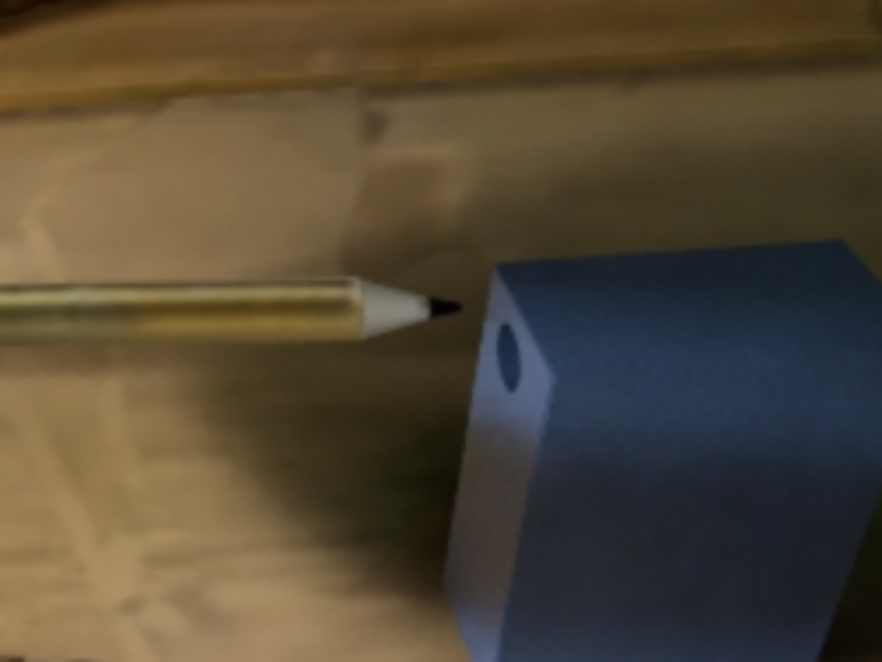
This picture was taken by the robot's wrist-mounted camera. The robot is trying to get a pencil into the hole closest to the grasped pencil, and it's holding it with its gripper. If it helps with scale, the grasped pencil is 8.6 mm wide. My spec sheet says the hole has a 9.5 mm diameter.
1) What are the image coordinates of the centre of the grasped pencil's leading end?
[463, 307]

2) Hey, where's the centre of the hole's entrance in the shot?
[508, 357]

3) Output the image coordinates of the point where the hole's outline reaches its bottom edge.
[512, 392]

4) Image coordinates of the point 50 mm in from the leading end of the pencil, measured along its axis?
[102, 313]

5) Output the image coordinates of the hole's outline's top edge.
[504, 322]

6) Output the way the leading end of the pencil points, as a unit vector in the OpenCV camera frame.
[1.00, -0.01, 0.03]

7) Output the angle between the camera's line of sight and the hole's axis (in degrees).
71 degrees

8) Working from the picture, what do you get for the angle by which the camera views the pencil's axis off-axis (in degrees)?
79 degrees

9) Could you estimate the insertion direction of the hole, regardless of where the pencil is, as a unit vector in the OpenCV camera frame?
[0.99, -0.05, 0.15]

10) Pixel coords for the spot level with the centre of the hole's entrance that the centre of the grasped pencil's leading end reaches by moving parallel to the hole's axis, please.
[497, 304]

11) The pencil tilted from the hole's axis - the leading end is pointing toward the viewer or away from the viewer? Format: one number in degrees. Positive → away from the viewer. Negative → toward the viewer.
-6

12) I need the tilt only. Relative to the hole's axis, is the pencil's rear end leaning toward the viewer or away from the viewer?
away

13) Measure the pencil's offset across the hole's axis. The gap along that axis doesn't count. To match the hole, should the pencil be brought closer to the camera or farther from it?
Closer

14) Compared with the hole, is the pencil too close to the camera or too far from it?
Too far

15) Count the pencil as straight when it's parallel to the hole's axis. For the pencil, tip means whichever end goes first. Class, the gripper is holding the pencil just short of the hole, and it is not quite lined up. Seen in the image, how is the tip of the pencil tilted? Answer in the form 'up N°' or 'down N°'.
down 3°

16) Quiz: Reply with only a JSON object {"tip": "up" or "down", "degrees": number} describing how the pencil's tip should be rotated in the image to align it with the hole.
{"tip": "up", "degrees": 3}
